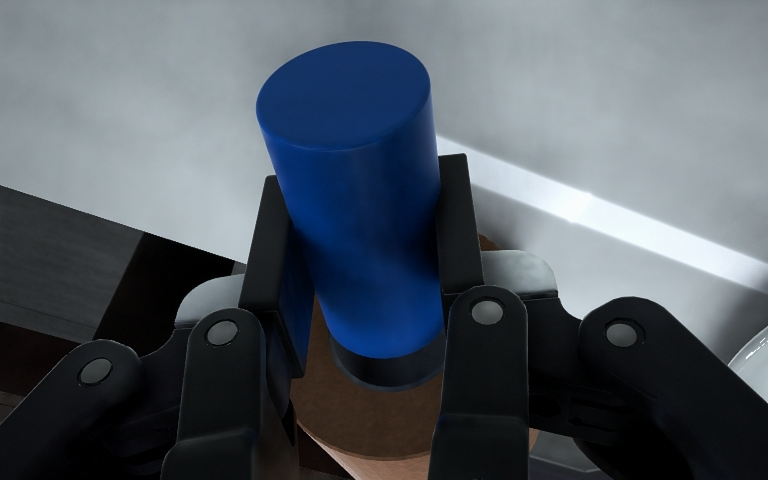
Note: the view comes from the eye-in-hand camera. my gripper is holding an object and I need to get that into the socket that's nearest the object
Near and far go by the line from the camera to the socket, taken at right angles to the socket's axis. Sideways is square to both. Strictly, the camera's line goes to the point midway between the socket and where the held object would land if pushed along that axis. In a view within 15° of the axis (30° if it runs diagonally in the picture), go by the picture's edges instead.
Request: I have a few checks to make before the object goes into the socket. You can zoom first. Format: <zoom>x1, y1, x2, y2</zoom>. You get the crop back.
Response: <zoom>90, 0, 530, 440</zoom>
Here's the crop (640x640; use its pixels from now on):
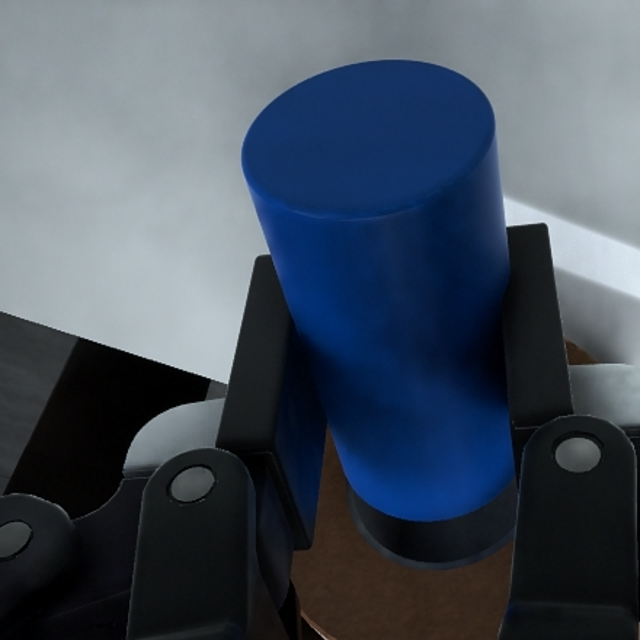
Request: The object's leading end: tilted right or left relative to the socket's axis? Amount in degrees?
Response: 9.1° left
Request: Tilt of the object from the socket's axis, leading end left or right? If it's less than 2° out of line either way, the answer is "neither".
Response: Left
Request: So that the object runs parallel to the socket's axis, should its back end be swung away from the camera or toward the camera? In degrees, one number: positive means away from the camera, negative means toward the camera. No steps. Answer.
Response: -4.7
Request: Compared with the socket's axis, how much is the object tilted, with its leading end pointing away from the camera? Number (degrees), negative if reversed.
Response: -4.7
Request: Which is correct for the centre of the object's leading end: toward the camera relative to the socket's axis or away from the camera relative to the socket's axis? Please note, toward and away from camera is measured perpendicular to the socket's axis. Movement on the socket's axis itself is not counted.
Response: Away
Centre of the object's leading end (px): (433, 443)
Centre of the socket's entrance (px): (443, 472)
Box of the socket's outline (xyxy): [353, 391, 538, 562]
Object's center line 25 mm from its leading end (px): (410, 337)
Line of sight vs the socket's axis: 29.8°
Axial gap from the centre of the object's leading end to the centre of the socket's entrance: 5.4 mm
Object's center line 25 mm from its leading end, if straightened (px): (390, 359)
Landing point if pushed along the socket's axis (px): (441, 458)
